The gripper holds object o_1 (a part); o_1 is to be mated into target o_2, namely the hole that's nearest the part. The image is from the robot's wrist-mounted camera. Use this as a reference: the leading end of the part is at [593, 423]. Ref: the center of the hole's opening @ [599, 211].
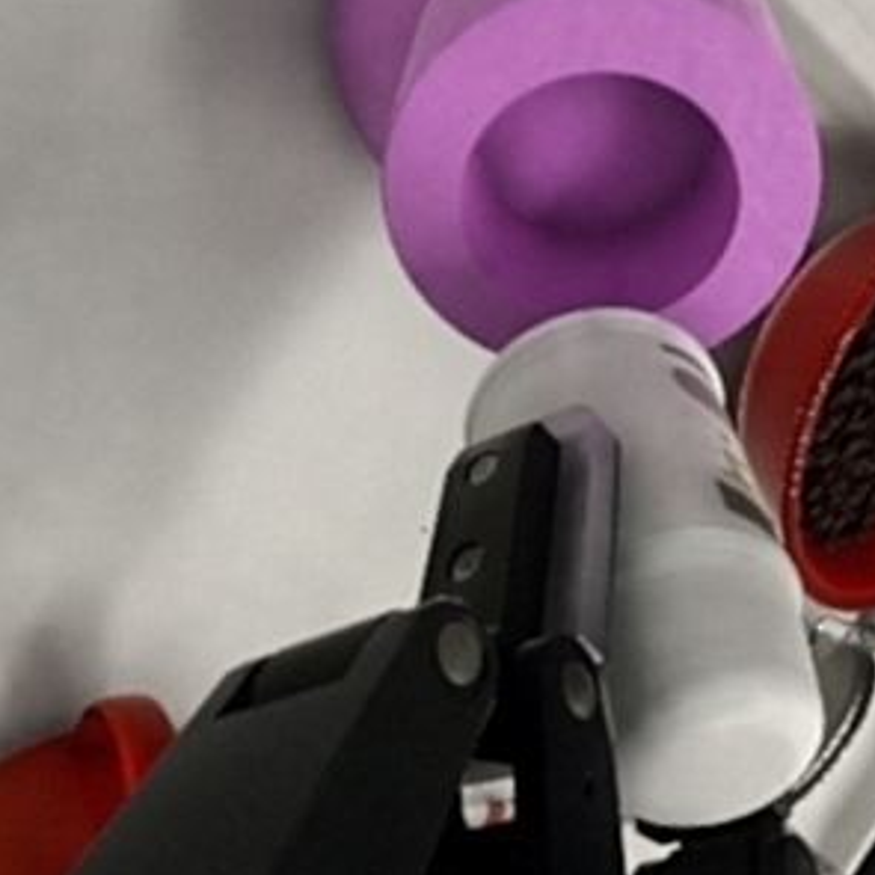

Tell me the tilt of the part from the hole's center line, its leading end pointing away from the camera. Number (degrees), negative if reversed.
6
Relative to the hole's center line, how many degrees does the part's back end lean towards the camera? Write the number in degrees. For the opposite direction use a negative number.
6
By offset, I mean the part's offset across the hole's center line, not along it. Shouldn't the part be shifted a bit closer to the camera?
Yes
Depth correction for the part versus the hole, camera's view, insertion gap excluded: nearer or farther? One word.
nearer
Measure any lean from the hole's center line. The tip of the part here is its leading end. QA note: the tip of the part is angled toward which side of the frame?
Left
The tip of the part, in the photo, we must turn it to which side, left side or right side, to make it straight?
right
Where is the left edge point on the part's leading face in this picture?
[463, 443]
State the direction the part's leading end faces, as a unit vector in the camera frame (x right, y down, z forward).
[-0.18, -0.60, 0.78]
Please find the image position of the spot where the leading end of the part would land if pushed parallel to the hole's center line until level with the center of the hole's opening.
[591, 354]
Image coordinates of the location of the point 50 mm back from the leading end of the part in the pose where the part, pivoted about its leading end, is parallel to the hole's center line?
[600, 669]
